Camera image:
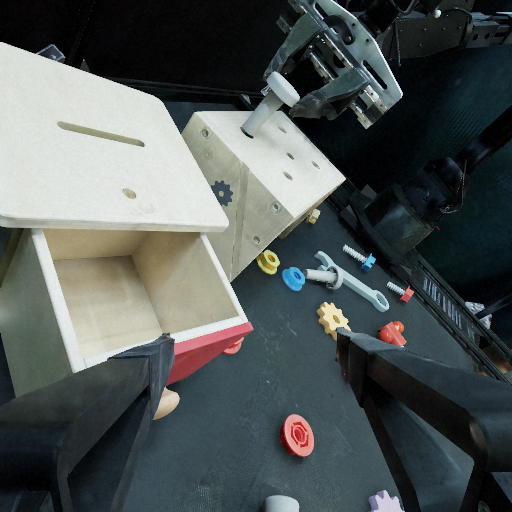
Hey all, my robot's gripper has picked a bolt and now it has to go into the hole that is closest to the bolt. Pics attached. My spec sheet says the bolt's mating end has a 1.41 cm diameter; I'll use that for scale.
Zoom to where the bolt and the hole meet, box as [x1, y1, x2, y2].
[220, 60, 320, 160]
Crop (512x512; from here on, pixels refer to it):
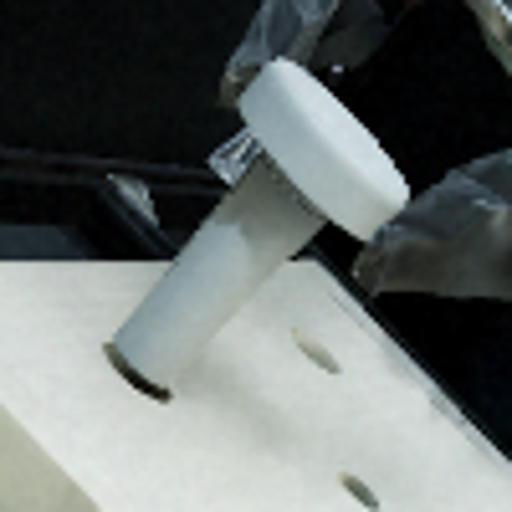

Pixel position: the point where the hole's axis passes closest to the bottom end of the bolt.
x=146, y=361

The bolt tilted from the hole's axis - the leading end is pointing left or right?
left

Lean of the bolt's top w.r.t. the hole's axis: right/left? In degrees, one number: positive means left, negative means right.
-4

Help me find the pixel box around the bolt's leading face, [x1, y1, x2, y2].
[112, 334, 167, 388]

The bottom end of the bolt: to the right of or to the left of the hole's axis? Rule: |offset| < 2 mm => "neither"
neither

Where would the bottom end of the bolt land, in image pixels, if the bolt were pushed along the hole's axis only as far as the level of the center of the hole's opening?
x=132, y=371

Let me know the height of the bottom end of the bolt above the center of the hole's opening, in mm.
2.6

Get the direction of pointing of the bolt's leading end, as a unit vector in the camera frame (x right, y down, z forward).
[-0.66, 0.57, 0.49]

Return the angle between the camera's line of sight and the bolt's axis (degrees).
73

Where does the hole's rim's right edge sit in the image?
x=171, y=400

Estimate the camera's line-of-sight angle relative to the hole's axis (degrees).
70

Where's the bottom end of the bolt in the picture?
x=140, y=361

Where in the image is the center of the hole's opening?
x=138, y=372

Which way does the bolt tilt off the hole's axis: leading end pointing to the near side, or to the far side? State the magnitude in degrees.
2 deg to the near side

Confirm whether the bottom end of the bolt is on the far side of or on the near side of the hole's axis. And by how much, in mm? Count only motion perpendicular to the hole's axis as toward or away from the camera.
Unclear from this view: probably between 8.0 mm to the near side and 5.0 mm to the far side. A closer look or another angle would help.
